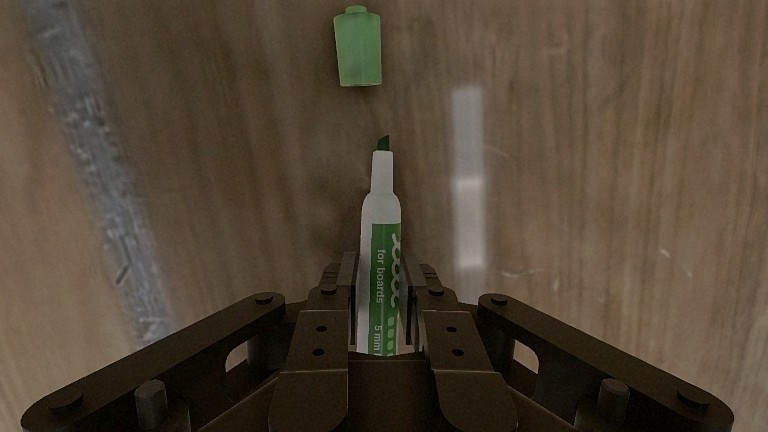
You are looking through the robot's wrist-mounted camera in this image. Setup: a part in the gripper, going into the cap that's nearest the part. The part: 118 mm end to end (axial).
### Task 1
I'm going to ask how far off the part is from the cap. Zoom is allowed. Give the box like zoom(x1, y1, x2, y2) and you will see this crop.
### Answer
zoom(260, 40, 460, 240)
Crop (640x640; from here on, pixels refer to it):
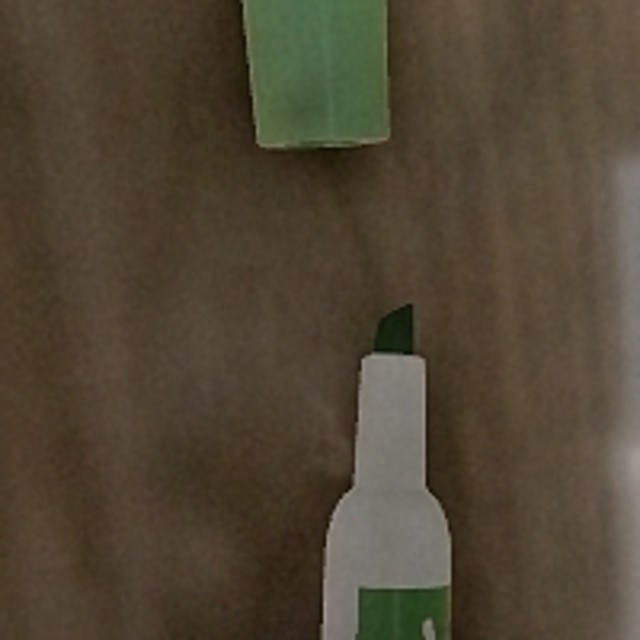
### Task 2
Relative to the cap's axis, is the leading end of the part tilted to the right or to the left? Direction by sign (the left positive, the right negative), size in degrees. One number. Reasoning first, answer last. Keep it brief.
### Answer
Leading end at x=401, y=304
30 mm back along its center line: x=394, y=541
If it were straight, that would be at x=412, y=534
The difference has a component of 19.2 px to the left
At about 7.67 px/mm, that's 19.2 / 7.67 = 2.5 mm
Its back end leans asin(2.5 / 30) = 5° that way, so its leading end points to the right
Final answer: -5
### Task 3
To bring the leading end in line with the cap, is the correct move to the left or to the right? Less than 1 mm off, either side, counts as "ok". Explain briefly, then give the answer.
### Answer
Leading end at x=401, y=304, cap at x=323, y=143
Gap along the axis ≈ 19.5 mm
Pushed straight in, it lands at x=393, y=140
Its miss has a component of 69.9 px to the right
Scale that way ≈ 8.31 px/mm
Offset = 69.9 / 8.31 = 8.4 mm
Final answer: Left
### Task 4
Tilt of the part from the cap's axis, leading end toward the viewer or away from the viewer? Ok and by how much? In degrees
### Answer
10° away
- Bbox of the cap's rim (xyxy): [283, 139, 363, 146]
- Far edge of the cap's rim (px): x=324, y=145
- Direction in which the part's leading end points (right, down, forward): [0.03, -1.00, -0.10]
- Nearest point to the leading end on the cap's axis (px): x=334, y=308
